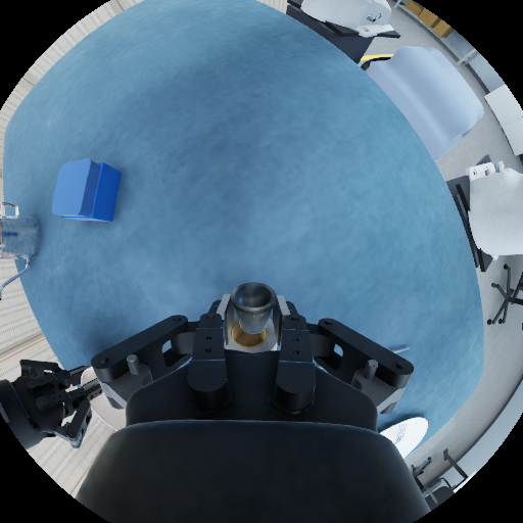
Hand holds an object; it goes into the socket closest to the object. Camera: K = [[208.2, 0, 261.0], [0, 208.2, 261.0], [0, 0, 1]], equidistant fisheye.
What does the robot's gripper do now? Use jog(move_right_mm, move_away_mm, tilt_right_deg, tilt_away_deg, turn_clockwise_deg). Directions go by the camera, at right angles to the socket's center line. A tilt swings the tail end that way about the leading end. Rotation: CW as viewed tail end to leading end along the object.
jog(-3.6, 0.1, 0, -4, 0)

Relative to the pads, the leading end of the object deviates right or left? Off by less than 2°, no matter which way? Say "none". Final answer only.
none
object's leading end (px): x=253, y=325
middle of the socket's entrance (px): x=248, y=332
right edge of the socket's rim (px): x=265, y=332
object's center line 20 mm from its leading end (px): x=253, y=306
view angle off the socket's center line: 36.6°
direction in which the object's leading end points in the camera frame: [-0.03, 0.87, 0.50]
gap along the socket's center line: 10.6 mm
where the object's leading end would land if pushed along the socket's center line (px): x=253, y=333
